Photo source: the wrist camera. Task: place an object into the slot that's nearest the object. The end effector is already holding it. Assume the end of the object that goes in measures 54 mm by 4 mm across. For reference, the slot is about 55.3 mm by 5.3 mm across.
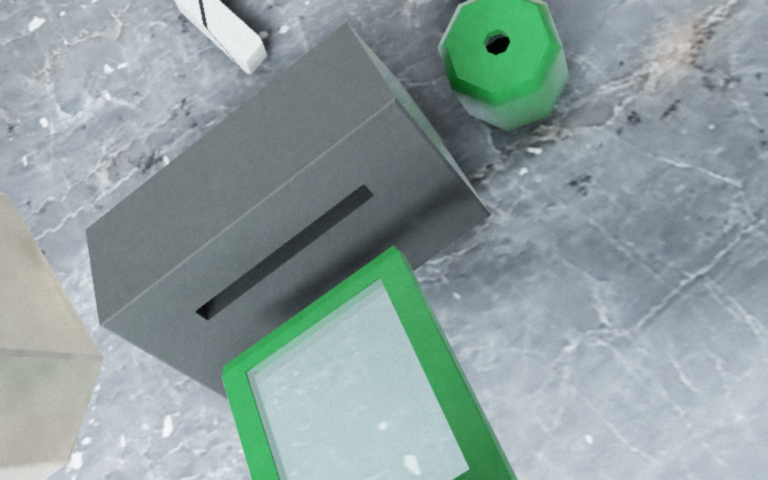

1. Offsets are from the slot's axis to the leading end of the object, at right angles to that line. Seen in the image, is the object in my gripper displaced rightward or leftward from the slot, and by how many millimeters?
Rightward, 0.8 mm

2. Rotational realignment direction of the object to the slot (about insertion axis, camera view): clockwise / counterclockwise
clockwise

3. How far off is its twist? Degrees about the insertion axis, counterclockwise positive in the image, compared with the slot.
+1.9

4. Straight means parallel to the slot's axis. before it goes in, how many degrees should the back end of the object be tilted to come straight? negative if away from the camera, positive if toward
+7.3°

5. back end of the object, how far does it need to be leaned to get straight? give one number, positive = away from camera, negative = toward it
-7.3°

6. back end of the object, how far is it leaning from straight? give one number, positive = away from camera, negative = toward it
+7.3°
